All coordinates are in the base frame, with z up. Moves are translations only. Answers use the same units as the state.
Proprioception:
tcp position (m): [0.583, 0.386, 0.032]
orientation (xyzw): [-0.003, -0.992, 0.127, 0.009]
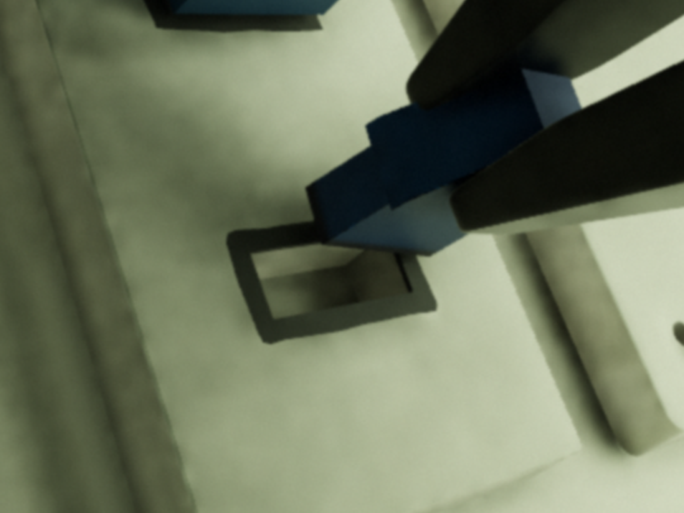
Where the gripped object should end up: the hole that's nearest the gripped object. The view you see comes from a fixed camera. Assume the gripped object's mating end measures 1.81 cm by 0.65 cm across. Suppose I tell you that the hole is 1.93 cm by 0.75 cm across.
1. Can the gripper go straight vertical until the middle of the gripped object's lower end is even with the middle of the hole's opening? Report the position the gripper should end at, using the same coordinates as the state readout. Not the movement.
[0.583, 0.386, 0.029]
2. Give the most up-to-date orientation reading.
[-0.003, -0.992, 0.127, 0.009]
